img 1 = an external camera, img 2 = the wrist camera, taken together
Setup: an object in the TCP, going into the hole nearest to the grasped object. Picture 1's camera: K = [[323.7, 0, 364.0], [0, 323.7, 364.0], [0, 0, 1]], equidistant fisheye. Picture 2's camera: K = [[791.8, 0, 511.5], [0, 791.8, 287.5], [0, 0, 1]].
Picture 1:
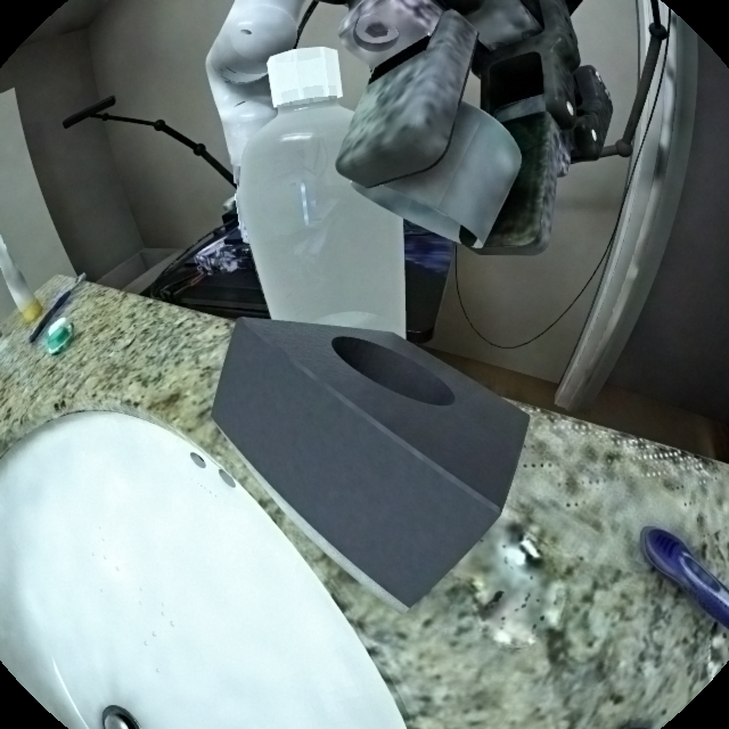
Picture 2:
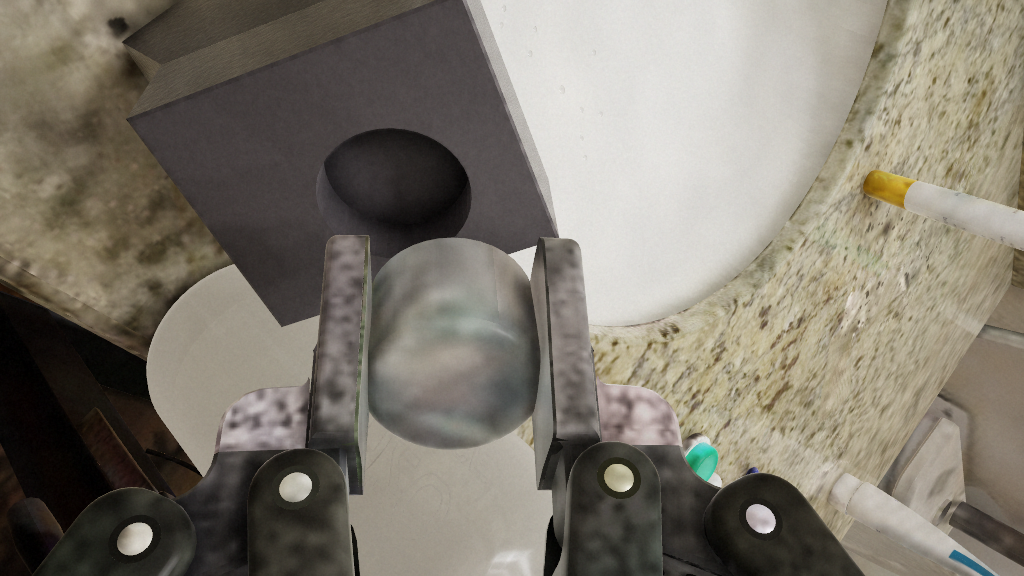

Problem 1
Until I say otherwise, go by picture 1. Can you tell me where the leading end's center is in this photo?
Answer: [416, 214]
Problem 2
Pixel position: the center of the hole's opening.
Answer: [394, 367]
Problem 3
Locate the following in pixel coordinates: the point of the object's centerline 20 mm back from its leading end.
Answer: [454, 139]
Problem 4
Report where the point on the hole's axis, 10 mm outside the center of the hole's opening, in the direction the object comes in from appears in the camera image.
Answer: [413, 331]
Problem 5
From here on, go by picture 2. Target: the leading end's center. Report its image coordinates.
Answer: [452, 307]
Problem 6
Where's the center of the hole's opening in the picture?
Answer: [394, 197]
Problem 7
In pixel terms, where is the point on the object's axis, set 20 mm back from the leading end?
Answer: [453, 381]
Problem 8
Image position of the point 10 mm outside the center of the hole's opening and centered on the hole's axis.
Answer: [392, 224]
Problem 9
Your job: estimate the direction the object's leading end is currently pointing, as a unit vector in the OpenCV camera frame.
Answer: [-0.07, -0.60, 0.80]
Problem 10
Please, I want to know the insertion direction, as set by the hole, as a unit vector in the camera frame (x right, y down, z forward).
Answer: [-0.06, -0.64, 0.77]
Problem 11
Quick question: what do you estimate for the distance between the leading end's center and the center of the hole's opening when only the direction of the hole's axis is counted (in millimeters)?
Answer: 34 mm
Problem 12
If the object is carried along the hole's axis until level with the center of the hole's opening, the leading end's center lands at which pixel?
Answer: [451, 205]
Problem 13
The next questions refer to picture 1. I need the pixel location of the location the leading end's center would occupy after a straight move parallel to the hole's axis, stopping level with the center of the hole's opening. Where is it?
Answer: [351, 355]
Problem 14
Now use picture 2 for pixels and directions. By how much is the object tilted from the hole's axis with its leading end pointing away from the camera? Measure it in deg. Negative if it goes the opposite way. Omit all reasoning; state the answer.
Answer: 3
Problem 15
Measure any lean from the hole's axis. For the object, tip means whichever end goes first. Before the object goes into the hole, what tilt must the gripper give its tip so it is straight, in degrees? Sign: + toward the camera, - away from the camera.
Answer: +3°
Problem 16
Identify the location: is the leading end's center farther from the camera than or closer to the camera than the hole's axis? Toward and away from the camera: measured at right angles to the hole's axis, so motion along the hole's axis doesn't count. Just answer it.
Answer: Farther
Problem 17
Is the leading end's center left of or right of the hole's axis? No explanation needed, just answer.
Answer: Right
